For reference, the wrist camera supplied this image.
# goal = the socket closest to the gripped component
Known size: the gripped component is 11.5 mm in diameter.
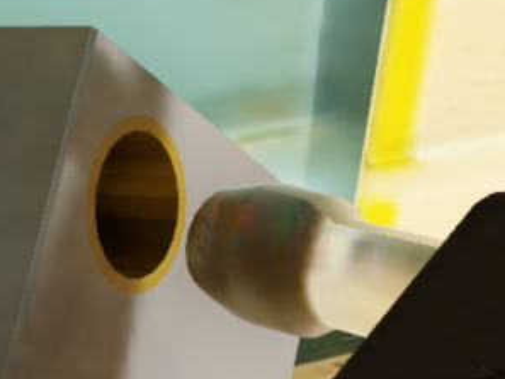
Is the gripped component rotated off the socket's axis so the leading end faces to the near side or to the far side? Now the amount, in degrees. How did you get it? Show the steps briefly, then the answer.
If it were straight, the gripped component would be seen about 59° from end-on
It's seen about 44° from end-on
Its rear end leans 59 - 44 = 15° to the near side, so its leading end points to the far side
Final answer: 15° to the far side

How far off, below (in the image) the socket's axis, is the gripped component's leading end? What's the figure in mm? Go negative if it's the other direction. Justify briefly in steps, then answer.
Leading end at (227, 242), socket at (138, 204)
Gap along the axis ≈ 8.9 mm
Pushed straight in, it lands at (135, 237)
Its miss has a component of 32.7 px toward the bottom of the picture
Scale that way ≈ 12.08 px/mm
Offset = 32.7 / 12.08 = 2.7 mm
Final answer: 2.7

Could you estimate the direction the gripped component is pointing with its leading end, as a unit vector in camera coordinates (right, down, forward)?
[-0.72, -0.21, 0.66]

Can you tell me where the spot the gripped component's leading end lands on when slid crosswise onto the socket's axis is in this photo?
(230, 209)

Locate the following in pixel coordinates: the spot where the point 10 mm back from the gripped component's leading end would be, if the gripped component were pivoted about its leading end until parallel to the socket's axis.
(337, 249)
